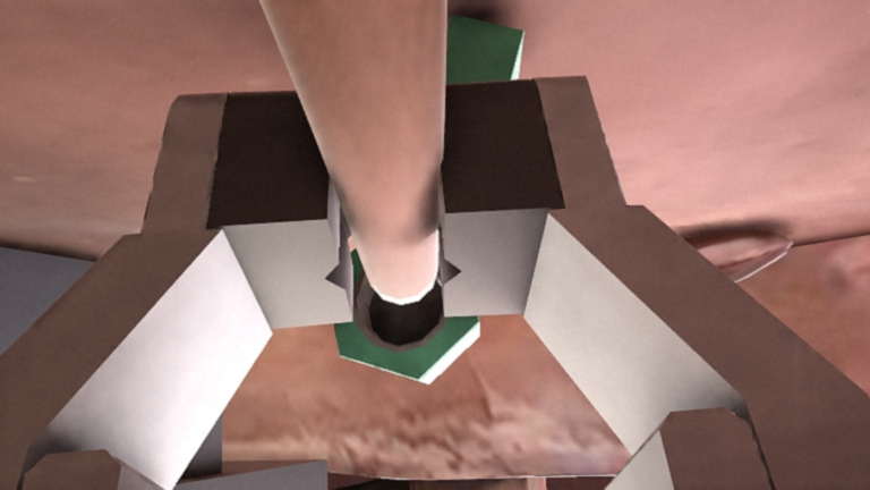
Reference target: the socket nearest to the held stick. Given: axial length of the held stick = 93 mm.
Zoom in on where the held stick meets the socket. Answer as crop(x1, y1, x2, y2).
crop(310, 150, 590, 430)
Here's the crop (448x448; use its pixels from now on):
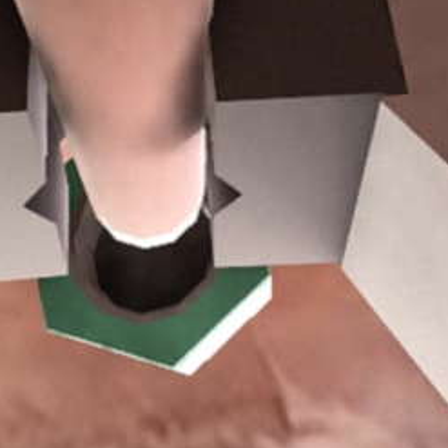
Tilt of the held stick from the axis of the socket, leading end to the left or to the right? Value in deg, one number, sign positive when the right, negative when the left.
-5
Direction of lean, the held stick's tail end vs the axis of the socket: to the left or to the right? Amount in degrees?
5 degrees right
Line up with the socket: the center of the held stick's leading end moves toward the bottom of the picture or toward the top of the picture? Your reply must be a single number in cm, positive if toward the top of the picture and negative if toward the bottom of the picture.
-0.23
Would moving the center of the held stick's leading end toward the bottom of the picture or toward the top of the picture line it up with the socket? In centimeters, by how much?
0.23 cm down
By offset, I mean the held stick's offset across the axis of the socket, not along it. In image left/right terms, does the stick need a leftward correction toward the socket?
Yes
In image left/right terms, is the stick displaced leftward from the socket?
No
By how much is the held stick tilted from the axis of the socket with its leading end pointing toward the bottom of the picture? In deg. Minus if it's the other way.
-5
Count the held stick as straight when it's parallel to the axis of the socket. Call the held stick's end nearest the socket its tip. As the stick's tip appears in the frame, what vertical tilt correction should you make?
Tip tilted down
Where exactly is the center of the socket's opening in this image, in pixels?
(144, 238)
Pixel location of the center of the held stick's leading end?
(147, 189)
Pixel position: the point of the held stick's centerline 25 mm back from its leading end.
(138, 153)
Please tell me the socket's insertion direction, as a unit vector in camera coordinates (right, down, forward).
[0.07, 0.23, 0.97]
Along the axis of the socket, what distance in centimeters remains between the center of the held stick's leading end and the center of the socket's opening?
Unclear when looking along the axis: probably 1.20 to 2.50 cm. A side view would help.
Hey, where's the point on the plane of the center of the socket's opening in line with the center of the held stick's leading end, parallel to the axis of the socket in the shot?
(165, 219)
